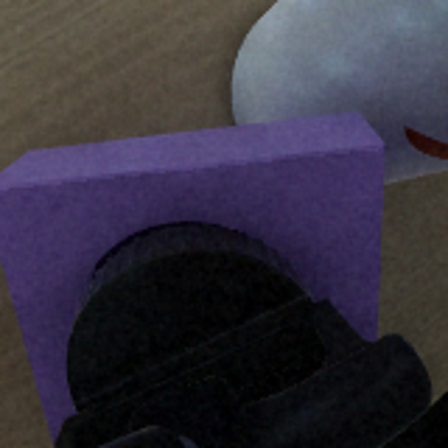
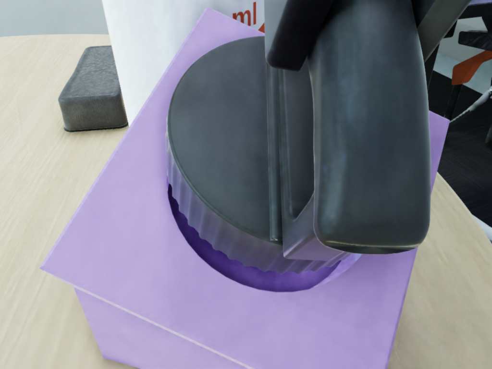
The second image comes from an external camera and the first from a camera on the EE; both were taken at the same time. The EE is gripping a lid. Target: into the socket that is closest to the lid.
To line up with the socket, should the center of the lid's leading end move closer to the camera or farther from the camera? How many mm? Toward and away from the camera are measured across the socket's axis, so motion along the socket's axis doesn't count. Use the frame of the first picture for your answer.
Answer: Farther, 2.2 mm
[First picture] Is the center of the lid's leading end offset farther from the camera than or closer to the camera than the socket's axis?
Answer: Closer
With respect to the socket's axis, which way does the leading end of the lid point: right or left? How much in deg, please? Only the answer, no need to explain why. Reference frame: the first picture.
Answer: Left, 6°
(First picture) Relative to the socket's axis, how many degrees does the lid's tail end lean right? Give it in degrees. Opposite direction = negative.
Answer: 6
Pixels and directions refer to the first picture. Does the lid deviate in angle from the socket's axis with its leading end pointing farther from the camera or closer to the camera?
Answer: Farther
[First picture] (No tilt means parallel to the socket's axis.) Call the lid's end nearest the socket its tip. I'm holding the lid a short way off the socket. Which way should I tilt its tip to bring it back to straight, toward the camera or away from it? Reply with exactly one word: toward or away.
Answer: toward
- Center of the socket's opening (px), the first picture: (190, 332)
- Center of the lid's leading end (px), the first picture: (194, 337)
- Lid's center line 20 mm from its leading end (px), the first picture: (197, 374)
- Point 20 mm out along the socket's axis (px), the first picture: (184, 371)
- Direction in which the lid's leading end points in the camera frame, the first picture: [0.05, -0.43, 0.90]
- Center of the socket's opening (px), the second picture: (277, 179)
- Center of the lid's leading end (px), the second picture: (278, 165)
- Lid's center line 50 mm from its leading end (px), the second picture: (337, 40)
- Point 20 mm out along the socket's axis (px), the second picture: (294, 153)
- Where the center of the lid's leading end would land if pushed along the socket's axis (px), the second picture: (274, 173)
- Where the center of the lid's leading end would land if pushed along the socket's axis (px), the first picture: (196, 327)
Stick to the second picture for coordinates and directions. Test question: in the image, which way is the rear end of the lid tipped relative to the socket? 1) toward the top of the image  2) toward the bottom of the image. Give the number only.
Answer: 1
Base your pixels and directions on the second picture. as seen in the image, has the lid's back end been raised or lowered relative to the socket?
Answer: it's been raised.
